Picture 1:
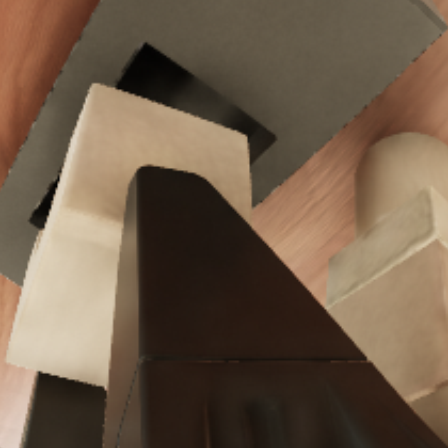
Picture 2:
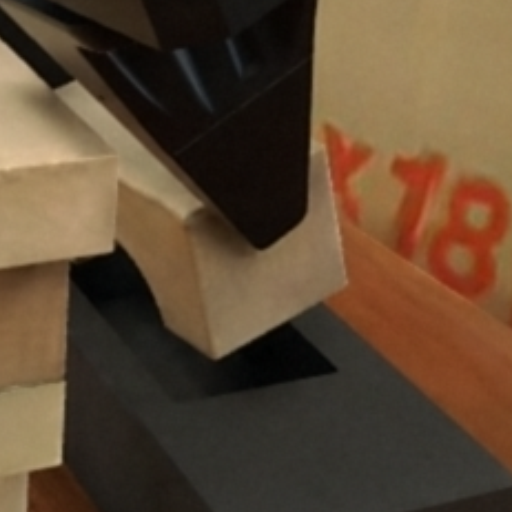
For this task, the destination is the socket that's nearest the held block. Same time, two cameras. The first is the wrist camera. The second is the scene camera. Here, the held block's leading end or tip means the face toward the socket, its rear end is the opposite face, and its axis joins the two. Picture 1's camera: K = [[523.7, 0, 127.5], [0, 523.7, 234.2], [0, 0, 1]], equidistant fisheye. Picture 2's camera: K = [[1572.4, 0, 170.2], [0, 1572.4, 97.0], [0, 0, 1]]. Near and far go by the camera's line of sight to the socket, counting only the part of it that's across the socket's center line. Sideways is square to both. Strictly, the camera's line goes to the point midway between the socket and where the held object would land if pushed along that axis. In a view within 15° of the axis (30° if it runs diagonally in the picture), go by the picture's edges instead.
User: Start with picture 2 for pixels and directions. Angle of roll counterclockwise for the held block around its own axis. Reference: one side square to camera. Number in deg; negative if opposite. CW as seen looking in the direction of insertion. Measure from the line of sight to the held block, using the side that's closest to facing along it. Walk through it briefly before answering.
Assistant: Across its leading end, its midline runs from (118, 296) to (247, 229)
Square to the camera, that would run from (106, 278) to (261, 245)
So it's rolled about 28° counterclockwise
Answer: 28

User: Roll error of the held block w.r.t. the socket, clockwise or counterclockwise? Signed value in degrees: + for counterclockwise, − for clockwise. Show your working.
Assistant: Across its leading end, its midline runs from (118, 296) to (247, 229)
Matched to the socket, that would run from (113, 291) to (253, 233)
So it's rolled about 9° counterclockwise
Answer: 9

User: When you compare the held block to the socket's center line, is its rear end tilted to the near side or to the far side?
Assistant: near side

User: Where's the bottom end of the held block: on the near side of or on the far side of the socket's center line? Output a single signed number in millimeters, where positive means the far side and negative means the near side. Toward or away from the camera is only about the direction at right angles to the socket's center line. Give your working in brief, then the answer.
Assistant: Picture 2: leading end at (184, 261), socket at (180, 302)
Picture 1: leading end at (119, 208), socket at (132, 185)
Let g be the gap along the axis, d the offset away from picture 2's camera, and s the offset to the right in picture 2
s ≈ 0.2 mm
In picture 2 it looks 7.5 mm out along the axis: 0.88 g + 0.47 d = 7.5
In picture 1 it looks -0.3 mm across the axis (right is positive): -0.59 d - 0.81 s = -0.3
Solving: g = 8.4 mm, d = 0.2 mm
Answer: 0.2

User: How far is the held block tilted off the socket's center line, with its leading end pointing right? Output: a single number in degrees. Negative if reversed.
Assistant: 14

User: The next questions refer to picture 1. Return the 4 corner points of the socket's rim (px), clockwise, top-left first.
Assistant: (142, 39), (278, 137), (126, 285), (27, 221)

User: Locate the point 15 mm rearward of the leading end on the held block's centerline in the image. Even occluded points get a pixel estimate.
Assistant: (110, 266)

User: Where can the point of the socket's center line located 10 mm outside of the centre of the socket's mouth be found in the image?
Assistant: (118, 213)

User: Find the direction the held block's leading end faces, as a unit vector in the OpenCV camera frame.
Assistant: [0.11, -0.79, 0.60]

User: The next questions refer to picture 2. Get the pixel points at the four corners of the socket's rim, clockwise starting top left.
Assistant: (39, 241), (184, 221), (341, 371), (175, 404)

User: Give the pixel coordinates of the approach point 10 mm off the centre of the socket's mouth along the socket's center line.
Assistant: (183, 254)

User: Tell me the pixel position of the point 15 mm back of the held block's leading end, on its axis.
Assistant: (169, 192)

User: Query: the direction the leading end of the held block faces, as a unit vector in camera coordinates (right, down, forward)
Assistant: [0.18, 0.89, 0.43]

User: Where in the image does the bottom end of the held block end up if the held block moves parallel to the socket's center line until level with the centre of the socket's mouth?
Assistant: (181, 301)

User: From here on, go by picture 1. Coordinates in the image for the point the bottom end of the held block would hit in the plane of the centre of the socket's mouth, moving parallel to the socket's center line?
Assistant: (131, 185)
